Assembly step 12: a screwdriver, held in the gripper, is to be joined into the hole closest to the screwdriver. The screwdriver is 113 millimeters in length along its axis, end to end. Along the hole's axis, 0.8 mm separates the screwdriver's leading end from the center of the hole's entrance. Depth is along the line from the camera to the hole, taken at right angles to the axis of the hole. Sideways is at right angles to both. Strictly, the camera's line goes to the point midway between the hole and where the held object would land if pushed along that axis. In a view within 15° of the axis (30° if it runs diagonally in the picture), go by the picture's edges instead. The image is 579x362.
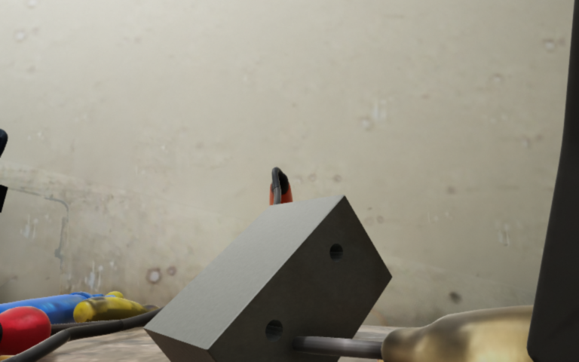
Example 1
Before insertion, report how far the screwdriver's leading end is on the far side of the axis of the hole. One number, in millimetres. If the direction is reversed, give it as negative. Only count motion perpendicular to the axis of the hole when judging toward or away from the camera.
8.7

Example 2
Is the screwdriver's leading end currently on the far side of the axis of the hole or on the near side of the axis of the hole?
Far side

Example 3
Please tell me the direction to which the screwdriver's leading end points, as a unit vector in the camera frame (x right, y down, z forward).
[-0.60, 0.24, 0.76]

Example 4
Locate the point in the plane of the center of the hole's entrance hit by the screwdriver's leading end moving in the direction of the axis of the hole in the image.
(294, 343)

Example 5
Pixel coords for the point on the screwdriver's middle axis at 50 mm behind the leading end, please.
(436, 354)

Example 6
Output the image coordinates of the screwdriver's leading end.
(295, 343)

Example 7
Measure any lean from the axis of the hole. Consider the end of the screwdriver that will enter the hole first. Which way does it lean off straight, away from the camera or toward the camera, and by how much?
Away from the camera, 4°

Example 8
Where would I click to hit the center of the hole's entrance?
(274, 330)

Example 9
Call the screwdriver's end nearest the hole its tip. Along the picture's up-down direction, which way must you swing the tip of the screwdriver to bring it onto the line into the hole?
Upward

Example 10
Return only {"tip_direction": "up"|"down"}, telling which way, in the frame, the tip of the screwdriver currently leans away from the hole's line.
{"tip_direction": "down"}

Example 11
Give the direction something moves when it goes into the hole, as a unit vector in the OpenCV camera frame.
[-0.63, 0.13, 0.77]
